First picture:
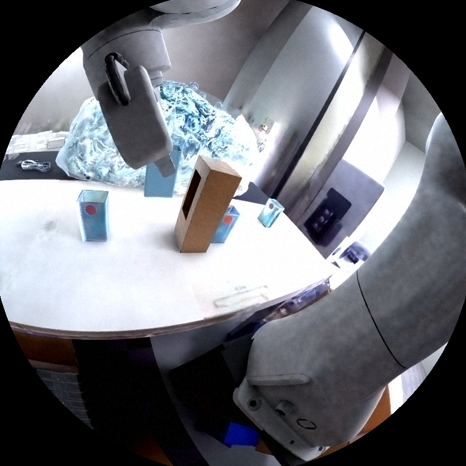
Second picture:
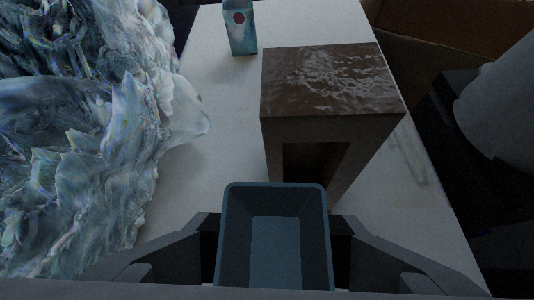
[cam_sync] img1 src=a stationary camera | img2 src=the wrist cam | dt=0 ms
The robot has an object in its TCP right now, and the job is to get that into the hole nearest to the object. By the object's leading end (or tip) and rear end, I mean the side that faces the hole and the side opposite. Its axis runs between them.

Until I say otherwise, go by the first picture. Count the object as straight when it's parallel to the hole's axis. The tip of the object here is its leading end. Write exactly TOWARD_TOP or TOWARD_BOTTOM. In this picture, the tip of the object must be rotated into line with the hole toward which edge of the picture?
TOWARD_BOTTOM
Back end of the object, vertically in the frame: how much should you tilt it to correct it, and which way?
5°, up
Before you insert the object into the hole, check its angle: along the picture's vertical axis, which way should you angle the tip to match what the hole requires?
Down
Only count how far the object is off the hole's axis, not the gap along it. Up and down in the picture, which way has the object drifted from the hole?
Up
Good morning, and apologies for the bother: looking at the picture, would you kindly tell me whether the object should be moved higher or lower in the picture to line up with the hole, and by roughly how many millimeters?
Lower, by 28.6 mm
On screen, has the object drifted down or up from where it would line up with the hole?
Up
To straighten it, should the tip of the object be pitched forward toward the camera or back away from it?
The tip should be pitched back away from the camera.
